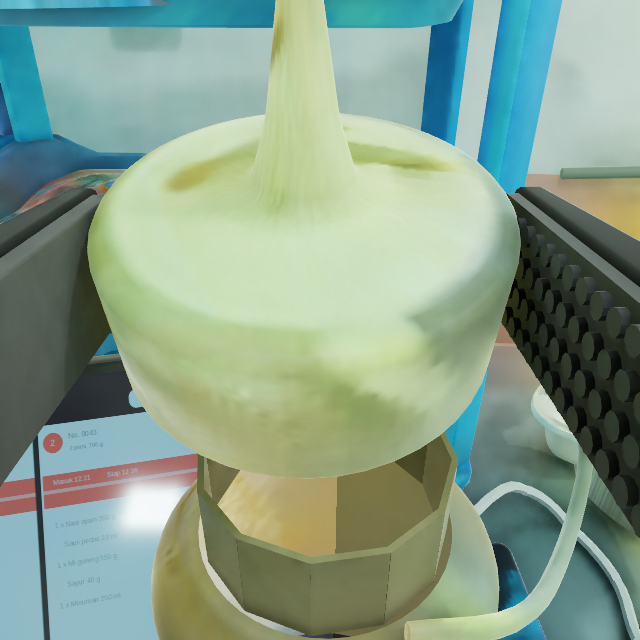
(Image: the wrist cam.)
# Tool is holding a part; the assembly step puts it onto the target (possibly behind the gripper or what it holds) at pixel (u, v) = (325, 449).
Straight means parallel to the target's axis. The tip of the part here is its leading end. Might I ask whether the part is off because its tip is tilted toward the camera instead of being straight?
No
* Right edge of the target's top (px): x=455, y=449
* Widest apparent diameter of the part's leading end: 363 px
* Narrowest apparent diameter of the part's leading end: 262 px
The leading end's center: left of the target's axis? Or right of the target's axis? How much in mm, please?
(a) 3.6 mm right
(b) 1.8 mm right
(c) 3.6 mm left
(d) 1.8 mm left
c
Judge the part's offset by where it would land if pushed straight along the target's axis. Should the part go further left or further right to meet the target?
right
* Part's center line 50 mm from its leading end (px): x=300, y=34
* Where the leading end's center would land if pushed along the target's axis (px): x=309, y=469
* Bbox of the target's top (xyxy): [196, 371, 456, 563]
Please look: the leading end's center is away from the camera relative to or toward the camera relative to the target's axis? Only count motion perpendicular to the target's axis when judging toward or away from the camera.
Toward
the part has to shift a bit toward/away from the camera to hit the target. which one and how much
away, 5.8 mm
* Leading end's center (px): x=307, y=323
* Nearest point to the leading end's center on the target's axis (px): x=327, y=307
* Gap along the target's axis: 37.1 mm
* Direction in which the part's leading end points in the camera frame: [0.00, 0.71, 0.70]
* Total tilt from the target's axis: 12.6 degrees
